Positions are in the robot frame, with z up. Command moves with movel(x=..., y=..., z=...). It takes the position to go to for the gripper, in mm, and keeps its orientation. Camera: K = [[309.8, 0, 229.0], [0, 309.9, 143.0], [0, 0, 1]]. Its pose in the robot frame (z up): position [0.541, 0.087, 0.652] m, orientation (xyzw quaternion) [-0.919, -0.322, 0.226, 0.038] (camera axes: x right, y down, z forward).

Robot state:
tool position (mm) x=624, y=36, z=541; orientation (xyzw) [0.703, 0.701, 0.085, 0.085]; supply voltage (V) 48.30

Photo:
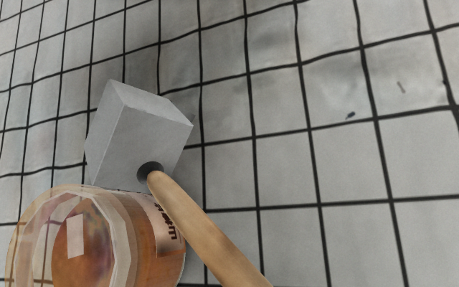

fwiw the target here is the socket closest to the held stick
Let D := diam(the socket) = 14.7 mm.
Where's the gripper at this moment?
x=624, y=36, z=541
